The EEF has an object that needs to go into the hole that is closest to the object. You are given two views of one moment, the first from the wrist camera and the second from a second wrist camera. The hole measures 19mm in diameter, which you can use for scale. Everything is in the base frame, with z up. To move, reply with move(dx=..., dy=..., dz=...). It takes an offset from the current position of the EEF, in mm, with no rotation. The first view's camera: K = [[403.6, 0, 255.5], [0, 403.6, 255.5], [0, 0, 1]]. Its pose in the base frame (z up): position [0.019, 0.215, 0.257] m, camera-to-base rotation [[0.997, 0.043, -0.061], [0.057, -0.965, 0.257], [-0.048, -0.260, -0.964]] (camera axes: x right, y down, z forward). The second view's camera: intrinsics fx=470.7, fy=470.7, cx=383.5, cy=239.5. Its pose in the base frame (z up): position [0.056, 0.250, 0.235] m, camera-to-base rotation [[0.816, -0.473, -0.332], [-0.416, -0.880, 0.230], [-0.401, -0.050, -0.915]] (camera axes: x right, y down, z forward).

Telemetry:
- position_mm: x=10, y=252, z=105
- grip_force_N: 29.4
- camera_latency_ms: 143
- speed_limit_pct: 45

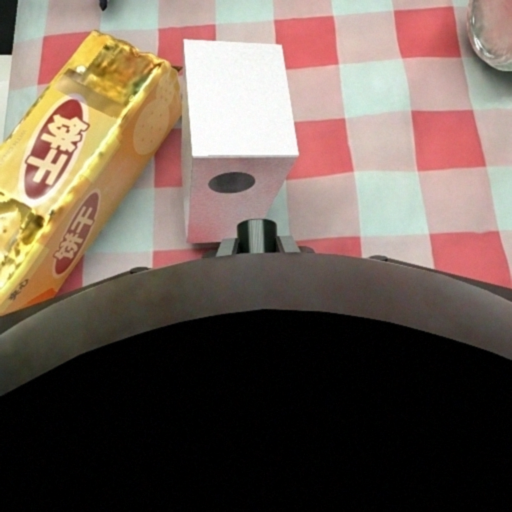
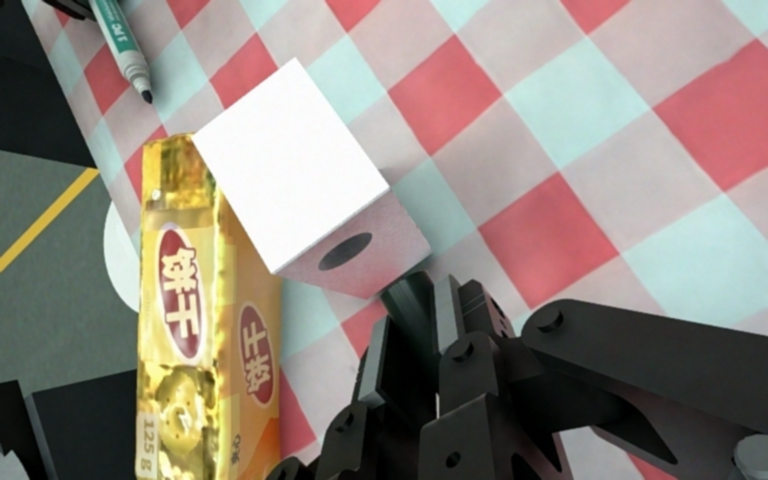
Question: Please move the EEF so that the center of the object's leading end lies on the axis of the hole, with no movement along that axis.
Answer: move(dx=-8, dy=-1, dz=4)
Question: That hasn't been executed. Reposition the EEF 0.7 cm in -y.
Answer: move(dx=0, dy=-7, dz=0)
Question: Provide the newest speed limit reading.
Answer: 45%
